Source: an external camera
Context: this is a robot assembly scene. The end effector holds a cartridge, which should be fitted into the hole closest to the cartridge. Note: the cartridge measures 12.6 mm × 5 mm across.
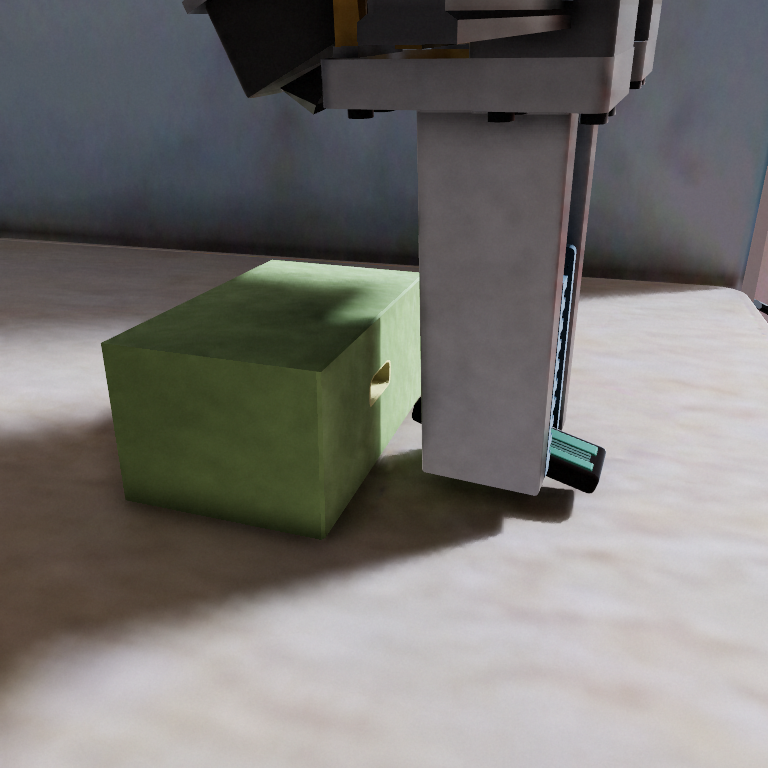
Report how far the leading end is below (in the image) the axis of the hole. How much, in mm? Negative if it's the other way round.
2.5
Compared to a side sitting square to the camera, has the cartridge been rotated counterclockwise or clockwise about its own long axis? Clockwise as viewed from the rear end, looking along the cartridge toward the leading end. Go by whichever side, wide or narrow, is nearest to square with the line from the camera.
counterclockwise
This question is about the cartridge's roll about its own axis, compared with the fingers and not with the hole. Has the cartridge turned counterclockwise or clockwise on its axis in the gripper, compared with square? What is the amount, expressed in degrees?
counterclockwise, 1 deg
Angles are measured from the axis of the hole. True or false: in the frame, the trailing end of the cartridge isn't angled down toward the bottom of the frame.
False
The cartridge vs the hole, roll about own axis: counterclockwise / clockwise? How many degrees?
counterclockwise, 6 deg
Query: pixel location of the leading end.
(421, 398)
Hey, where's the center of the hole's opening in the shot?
(380, 381)
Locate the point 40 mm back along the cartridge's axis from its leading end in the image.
(600, 472)
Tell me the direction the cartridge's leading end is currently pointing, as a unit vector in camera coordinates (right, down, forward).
[-0.90, -0.37, 0.23]
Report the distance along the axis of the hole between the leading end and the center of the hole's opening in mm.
9.4 mm
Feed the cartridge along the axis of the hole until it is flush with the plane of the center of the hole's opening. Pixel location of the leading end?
(380, 392)
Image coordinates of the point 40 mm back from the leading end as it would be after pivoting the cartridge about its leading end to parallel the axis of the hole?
(613, 424)
